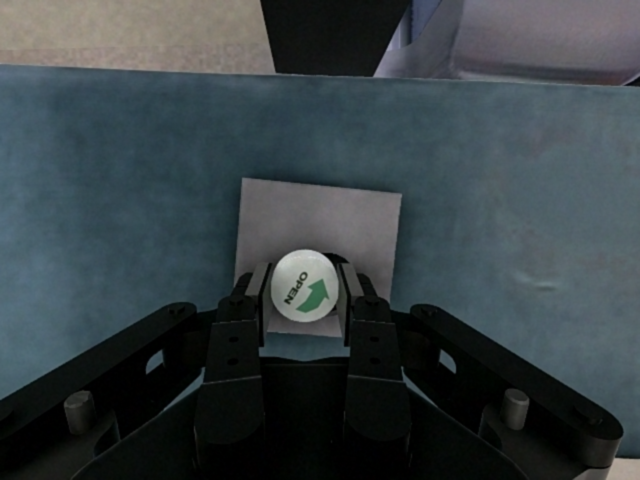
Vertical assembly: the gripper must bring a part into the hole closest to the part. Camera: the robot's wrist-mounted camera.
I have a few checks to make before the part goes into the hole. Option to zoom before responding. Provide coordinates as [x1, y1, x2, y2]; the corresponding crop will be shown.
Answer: [210, 200, 400, 390]
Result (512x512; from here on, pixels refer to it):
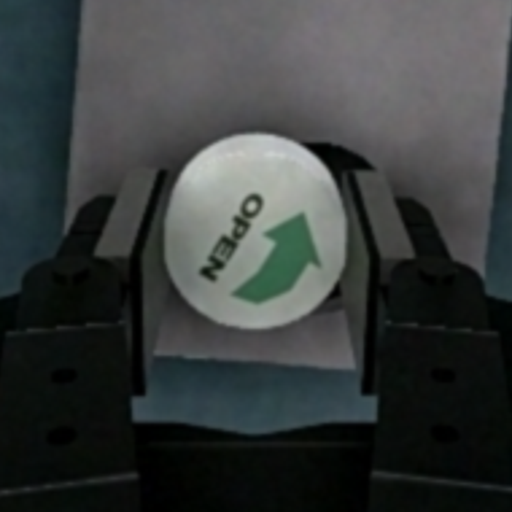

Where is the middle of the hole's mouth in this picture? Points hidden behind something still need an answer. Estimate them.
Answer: (312, 229)

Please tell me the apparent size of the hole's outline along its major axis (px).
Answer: 175 px

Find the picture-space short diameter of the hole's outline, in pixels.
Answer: 171 px

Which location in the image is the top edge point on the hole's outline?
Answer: (312, 142)

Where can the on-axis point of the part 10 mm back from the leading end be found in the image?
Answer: (255, 236)

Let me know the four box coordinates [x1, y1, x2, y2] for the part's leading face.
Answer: [168, 133, 342, 301]

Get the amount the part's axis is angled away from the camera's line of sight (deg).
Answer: 17 deg

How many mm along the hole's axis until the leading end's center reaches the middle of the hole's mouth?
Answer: Can't tell exactly when looking along the axis: roughly 0 to 17 mm. A side view would settle it.

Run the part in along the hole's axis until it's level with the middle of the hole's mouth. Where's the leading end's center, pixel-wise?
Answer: (255, 214)

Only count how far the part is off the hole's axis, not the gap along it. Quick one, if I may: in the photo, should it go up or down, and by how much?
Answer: Down, 3 mm

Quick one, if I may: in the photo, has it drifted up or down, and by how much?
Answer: Up, 3 mm

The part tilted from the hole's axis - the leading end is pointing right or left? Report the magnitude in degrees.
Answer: 0 deg

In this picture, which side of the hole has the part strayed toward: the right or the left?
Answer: It has strayed toward the left.

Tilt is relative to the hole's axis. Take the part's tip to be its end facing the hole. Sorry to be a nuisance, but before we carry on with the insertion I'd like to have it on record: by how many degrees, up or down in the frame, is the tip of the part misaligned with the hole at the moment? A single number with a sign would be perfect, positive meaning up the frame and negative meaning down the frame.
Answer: +6°
